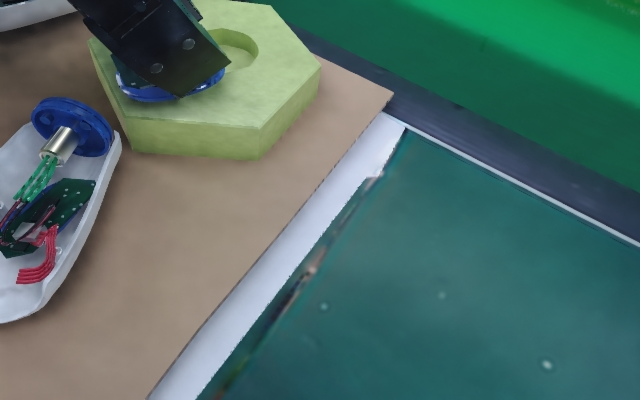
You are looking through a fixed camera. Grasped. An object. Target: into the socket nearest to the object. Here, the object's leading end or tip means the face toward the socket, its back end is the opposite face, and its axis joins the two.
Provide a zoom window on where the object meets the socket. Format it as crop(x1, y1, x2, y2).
crop(0, 0, 320, 320)
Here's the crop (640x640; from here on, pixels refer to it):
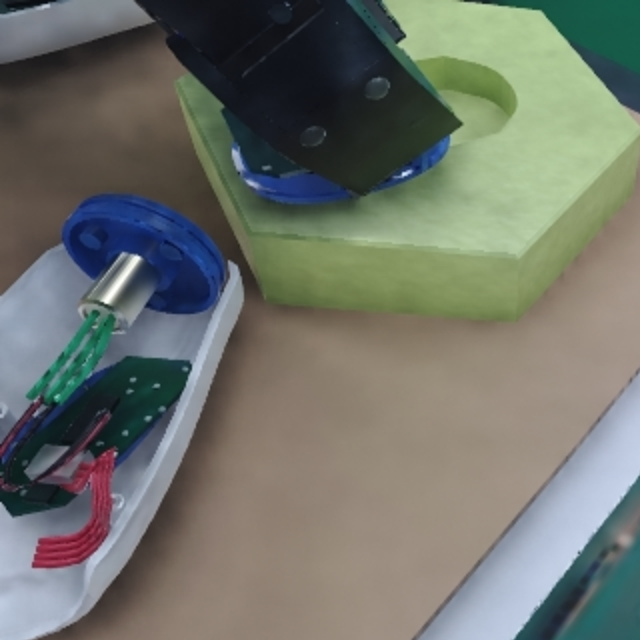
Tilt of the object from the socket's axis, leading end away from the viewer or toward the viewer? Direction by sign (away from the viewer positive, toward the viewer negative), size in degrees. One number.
0
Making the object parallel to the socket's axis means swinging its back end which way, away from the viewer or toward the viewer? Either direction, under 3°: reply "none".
none
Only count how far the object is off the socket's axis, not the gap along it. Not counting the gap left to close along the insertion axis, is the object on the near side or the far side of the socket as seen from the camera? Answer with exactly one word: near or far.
near
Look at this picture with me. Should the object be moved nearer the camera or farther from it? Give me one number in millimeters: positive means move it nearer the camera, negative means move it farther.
-19.7 mm
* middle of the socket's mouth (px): [415, 104]
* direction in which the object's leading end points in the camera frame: [-0.13, 0.59, 0.79]
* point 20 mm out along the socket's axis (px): [409, 31]
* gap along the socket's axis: 1.3 mm
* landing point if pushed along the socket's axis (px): [348, 160]
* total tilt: 1°
